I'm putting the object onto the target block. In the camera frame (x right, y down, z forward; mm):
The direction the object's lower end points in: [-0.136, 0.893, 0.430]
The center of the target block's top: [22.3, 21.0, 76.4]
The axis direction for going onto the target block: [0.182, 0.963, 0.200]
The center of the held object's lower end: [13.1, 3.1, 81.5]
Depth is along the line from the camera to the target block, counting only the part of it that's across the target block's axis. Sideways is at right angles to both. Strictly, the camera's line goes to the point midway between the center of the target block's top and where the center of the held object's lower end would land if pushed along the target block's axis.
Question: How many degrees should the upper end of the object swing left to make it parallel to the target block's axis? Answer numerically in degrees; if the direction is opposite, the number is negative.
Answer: +20
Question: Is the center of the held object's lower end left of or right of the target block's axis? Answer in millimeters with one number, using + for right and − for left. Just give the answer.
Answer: -7.4
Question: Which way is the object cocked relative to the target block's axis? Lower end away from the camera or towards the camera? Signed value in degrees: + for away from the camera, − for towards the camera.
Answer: +11
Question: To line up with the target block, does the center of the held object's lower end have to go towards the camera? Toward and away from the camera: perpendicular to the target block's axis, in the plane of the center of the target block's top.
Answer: yes
